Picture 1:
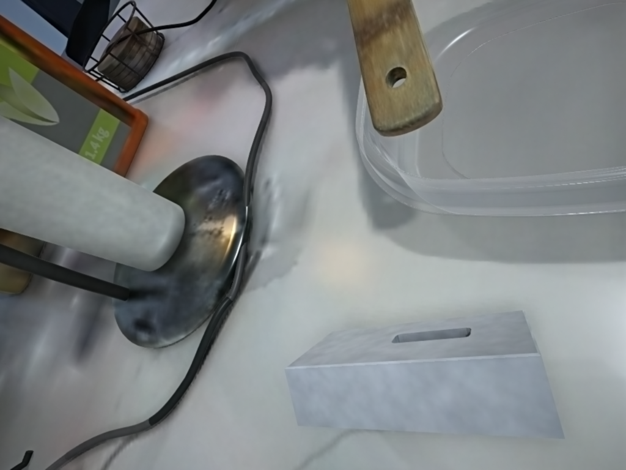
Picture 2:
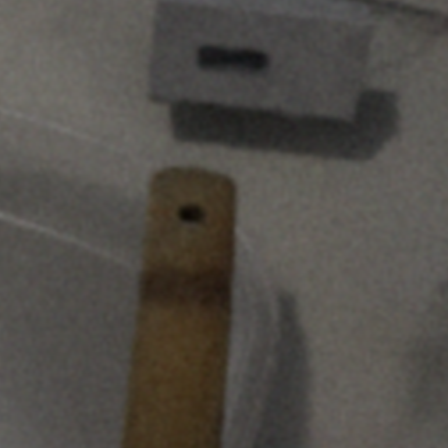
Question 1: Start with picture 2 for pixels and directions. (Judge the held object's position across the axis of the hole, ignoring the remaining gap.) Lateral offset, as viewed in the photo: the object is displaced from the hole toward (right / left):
Left
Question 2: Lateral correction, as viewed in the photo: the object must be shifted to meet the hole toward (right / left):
Right
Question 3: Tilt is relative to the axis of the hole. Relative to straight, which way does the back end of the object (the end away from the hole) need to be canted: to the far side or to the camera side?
Camera side
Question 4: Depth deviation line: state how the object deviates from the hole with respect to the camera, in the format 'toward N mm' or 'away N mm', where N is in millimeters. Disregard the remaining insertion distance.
away 1.7 mm
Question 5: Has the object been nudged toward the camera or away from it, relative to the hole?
Away from it
